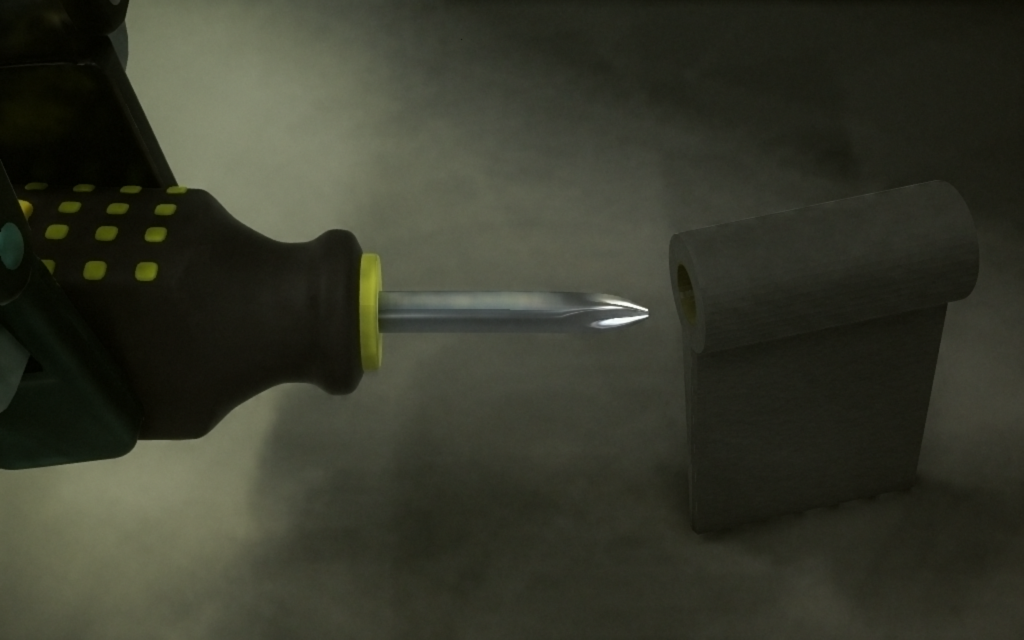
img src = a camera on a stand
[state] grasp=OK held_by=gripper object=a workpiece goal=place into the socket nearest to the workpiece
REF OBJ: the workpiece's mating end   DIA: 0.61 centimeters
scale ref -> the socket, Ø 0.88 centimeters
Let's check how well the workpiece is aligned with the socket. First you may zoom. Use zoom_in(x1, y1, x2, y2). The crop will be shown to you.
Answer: zoom_in(430, 130, 760, 460)
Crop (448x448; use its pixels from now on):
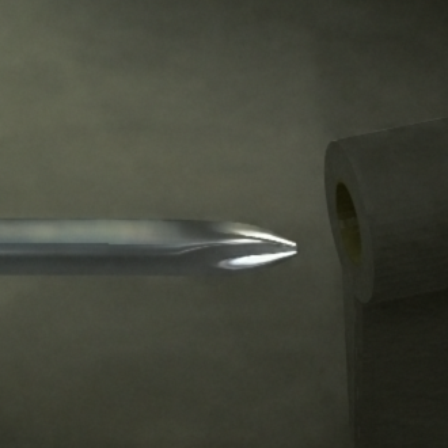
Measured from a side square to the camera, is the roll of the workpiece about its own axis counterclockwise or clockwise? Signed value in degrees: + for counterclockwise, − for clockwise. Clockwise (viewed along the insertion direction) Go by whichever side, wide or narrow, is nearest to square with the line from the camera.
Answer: -27
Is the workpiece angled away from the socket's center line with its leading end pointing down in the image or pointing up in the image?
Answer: down
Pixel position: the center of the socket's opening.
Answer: [348, 222]
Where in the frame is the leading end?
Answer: [295, 249]
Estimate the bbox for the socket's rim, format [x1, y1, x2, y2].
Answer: [336, 181, 360, 262]
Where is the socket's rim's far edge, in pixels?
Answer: [339, 224]
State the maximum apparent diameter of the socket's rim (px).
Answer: 82
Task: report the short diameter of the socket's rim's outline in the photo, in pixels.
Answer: 19
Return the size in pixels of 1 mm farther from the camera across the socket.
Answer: 2.1
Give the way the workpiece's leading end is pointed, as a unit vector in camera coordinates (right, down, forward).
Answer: [1.00, 0.01, 0.06]
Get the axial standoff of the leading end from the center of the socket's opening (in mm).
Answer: 6
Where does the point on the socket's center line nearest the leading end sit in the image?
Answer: [293, 233]
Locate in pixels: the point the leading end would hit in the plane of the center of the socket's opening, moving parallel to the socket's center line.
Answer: [350, 237]
